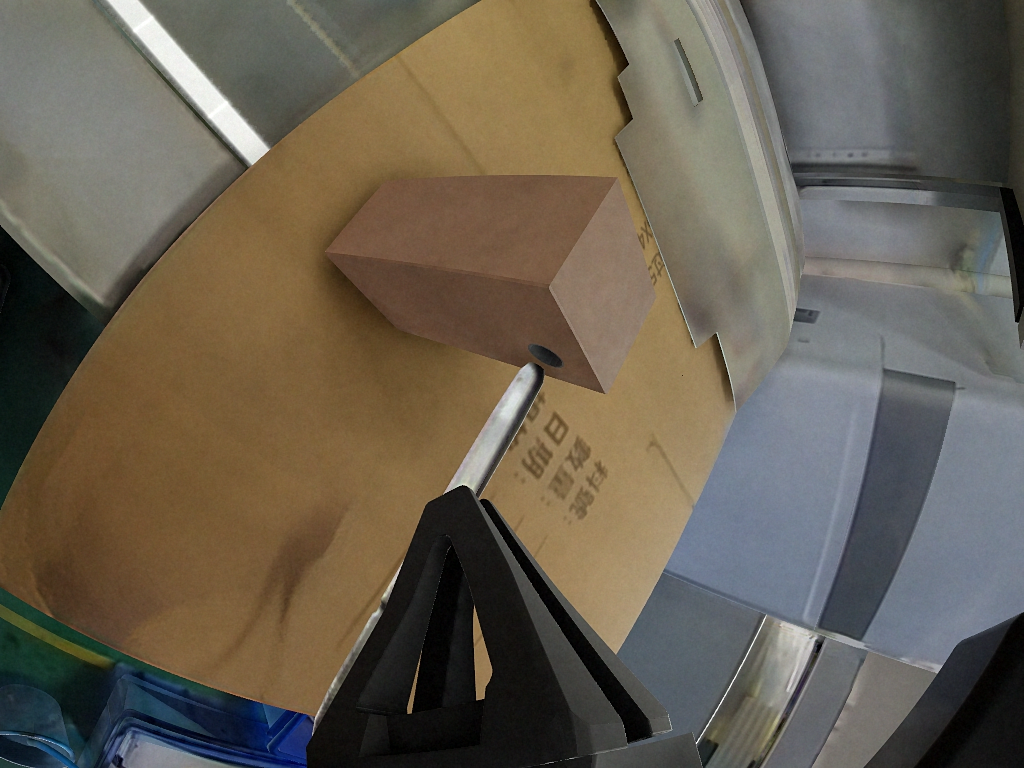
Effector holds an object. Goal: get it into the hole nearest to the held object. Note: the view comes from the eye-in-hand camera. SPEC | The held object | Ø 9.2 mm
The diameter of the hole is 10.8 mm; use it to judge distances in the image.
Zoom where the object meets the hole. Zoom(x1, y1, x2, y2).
zoom(490, 300, 630, 440)
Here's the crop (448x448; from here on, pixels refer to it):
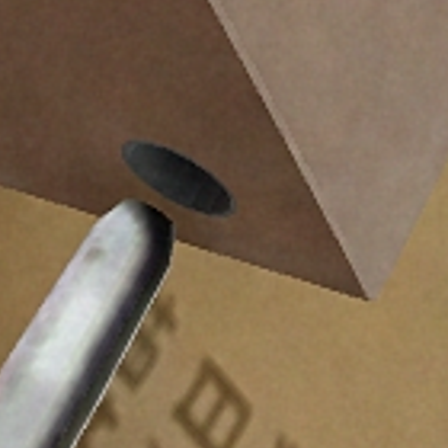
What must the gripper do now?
Move the object 0.6 mm right and 7.4 mm closer to the camera. Then slide it straight in.
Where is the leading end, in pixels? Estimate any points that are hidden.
(151, 213)
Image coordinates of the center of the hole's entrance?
(178, 179)
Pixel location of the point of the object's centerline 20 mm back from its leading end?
(48, 388)
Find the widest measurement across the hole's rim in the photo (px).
120 px
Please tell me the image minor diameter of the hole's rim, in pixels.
43 px
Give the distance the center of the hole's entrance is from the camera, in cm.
14.2 cm
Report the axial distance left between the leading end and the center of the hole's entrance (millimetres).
1.5 mm
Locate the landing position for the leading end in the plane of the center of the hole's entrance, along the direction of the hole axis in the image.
(158, 200)
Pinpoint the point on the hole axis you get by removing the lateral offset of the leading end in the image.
(170, 192)
